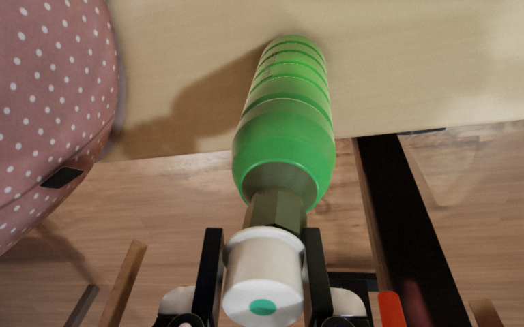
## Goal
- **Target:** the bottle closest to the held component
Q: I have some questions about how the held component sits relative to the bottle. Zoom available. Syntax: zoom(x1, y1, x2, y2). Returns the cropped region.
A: zoom(180, 177, 330, 327)
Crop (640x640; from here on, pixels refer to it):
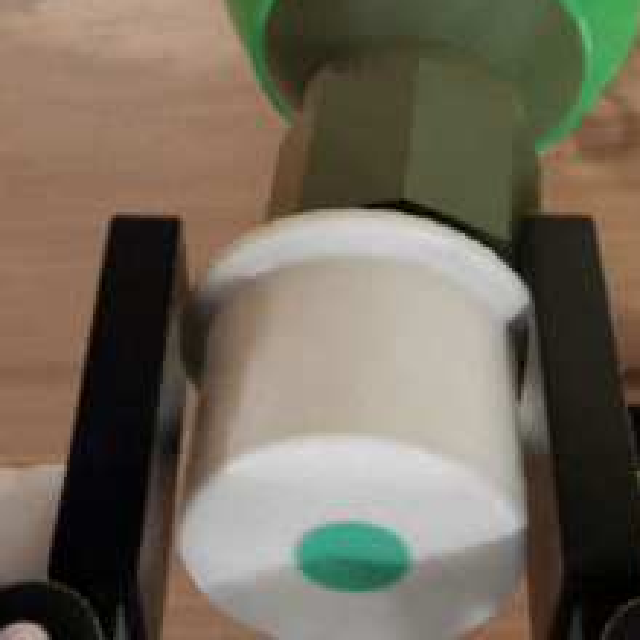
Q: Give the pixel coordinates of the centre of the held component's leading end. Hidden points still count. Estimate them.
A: x=361, y=338
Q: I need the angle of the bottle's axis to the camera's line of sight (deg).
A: 53 degrees
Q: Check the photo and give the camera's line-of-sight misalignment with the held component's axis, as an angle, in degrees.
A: 49 degrees
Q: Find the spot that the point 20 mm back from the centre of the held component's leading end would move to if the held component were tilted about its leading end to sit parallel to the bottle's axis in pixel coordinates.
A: x=335, y=532
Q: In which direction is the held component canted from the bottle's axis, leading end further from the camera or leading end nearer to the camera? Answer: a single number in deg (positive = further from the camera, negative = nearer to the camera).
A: 6
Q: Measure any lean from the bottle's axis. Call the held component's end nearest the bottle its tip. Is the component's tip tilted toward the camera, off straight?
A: No.
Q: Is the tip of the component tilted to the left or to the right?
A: The tip is tilted to the left.
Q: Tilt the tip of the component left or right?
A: Right
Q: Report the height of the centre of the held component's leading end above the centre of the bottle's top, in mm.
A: 5.6 mm
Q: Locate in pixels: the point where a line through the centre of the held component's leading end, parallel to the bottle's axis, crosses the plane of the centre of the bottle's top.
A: x=367, y=292
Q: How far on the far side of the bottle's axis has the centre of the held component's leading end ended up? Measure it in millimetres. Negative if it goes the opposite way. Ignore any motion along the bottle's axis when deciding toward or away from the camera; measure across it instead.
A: 0.6
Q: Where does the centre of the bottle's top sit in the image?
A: x=396, y=292
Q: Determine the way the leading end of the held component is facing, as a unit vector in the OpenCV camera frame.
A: [0.05, -0.54, 0.84]
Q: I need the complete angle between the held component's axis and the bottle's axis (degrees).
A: 7 degrees
